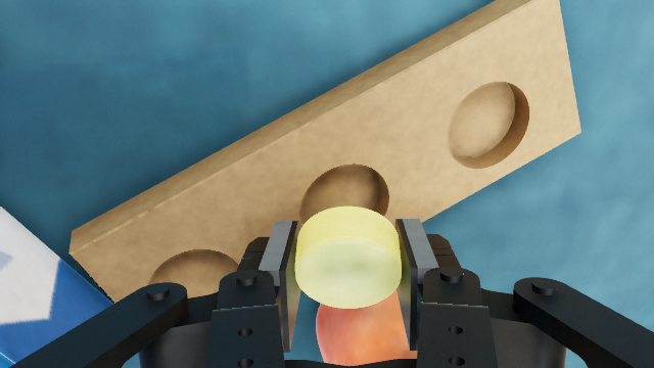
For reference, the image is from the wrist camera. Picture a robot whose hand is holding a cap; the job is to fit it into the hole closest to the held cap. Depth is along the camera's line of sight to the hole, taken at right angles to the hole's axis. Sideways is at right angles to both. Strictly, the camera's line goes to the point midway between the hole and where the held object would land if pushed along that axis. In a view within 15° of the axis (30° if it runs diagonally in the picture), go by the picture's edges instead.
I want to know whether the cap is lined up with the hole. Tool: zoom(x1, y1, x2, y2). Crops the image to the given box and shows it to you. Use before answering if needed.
zoom(240, 110, 440, 310)
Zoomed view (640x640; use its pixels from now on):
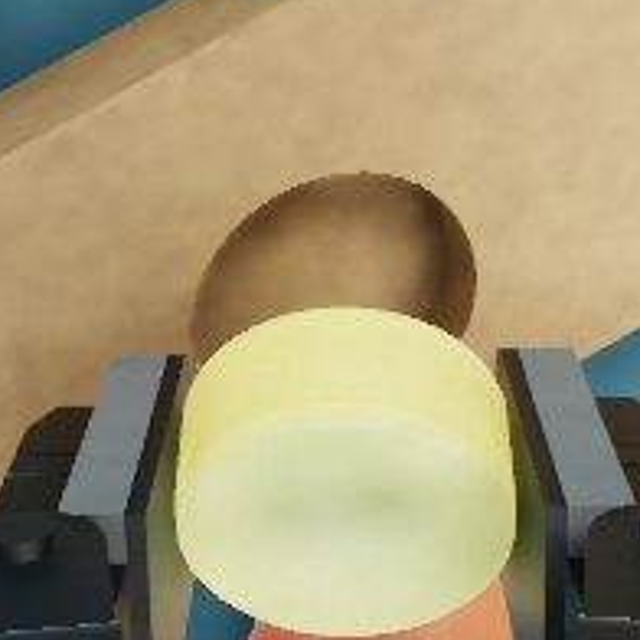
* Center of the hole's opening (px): (336, 310)
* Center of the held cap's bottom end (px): (345, 418)
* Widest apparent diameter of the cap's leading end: 323 px
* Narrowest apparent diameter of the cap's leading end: 224 px
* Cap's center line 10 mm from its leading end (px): (344, 503)
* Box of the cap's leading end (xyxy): [185, 299, 507, 525]
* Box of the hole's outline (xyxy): [190, 172, 475, 438]
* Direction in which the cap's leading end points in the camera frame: [0.03, -0.65, 0.76]
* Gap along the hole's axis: 19.0 mm
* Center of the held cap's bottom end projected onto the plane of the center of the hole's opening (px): (280, 315)
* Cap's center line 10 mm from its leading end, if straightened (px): (384, 481)
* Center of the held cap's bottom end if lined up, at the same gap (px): (405, 411)

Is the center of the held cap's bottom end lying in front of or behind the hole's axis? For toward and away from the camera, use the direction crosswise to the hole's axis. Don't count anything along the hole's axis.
In front

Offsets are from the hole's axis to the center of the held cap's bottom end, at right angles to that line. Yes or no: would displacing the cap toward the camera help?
No

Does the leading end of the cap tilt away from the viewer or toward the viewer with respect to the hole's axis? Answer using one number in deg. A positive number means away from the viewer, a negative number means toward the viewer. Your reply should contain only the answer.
-2

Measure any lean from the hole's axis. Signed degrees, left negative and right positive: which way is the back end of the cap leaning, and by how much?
-23°

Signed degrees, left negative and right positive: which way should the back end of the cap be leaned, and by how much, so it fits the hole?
+23°
